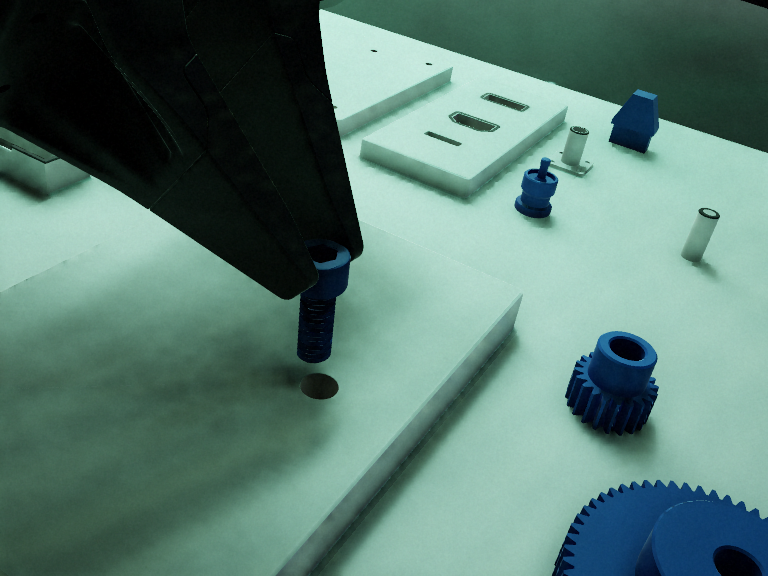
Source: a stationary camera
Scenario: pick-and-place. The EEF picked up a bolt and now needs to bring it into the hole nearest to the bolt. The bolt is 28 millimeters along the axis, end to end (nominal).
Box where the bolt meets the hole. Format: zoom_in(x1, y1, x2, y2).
zoom_in(220, 240, 430, 450)
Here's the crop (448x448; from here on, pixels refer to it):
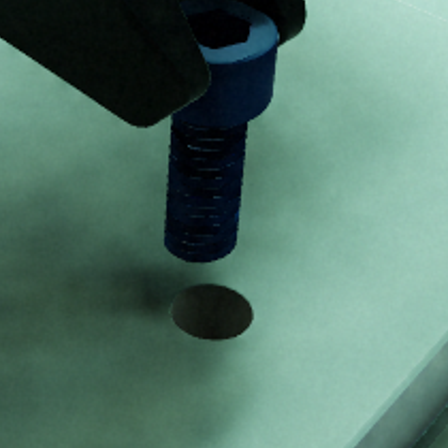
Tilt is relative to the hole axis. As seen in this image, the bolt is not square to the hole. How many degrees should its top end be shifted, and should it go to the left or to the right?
1.9 degrees, to the right
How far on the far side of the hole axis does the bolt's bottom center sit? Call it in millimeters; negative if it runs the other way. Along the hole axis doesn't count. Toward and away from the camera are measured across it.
5.5
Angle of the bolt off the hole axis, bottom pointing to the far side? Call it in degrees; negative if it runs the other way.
0.9
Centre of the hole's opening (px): [211, 311]
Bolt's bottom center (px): [200, 241]
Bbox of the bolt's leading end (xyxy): [163, 218, 236, 265]
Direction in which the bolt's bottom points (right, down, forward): [-0.11, 0.81, 0.57]
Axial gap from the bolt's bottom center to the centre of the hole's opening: 5.1 mm
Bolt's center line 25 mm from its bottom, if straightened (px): [223, 54]
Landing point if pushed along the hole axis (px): [196, 276]
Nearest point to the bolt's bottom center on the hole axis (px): [216, 276]
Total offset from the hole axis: 6.0 mm
